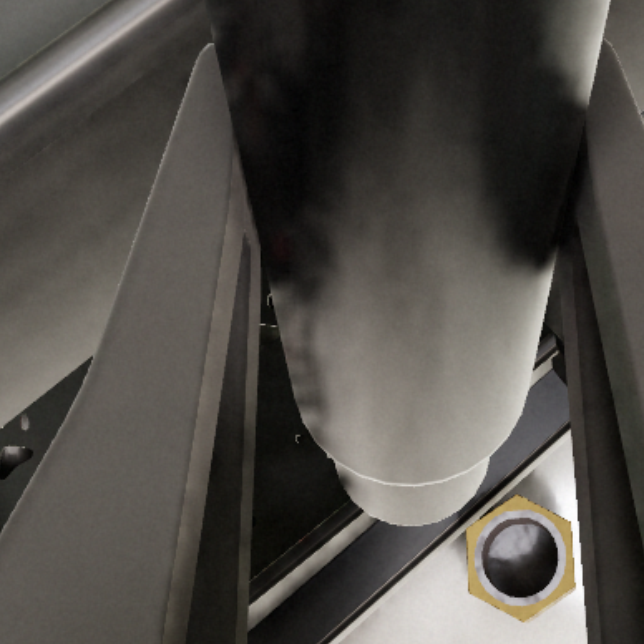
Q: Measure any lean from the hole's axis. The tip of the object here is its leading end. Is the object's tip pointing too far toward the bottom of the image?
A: Yes
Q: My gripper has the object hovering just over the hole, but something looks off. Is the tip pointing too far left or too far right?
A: Too far left.
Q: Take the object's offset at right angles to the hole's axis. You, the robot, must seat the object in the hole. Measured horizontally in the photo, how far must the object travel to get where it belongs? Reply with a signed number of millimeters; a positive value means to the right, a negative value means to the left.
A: +2 mm
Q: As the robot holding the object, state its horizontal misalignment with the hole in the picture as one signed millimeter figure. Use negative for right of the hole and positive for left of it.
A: +2 mm
